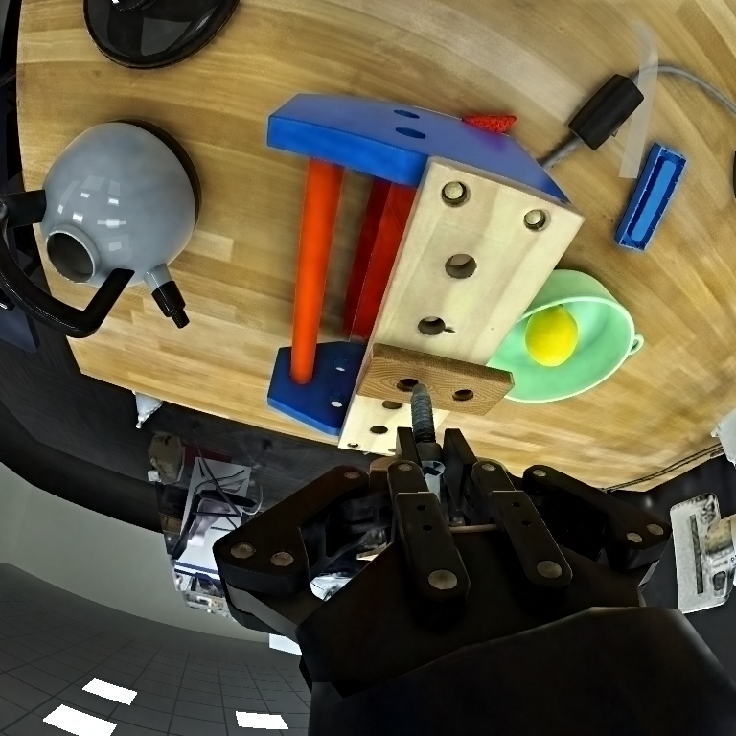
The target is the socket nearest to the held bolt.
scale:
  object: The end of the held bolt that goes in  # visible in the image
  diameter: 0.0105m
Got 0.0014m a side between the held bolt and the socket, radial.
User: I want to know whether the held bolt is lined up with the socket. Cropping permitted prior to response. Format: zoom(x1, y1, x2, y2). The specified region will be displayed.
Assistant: zoom(360, 340, 470, 450)
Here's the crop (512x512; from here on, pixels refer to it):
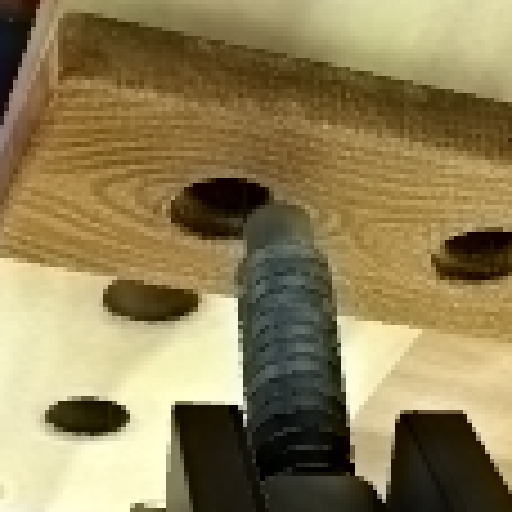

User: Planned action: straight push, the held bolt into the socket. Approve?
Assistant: Not yet. Swing the held bolt's back end 2° left and 10° to the far side, pivoting on its leading end. Move the held bolt 6.4 mm left and 6.0 mm to the far side. Then slide it straight in.
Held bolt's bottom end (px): [278, 224]
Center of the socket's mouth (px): [224, 210]
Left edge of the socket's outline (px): [171, 212]
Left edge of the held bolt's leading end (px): [242, 226]
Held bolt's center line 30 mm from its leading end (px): [297, 426]
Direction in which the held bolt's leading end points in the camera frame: [0.03, -0.69, 0.73]
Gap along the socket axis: 6.3 mm
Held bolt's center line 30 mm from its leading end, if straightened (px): [287, 450]
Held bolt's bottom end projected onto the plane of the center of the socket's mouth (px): [276, 181]
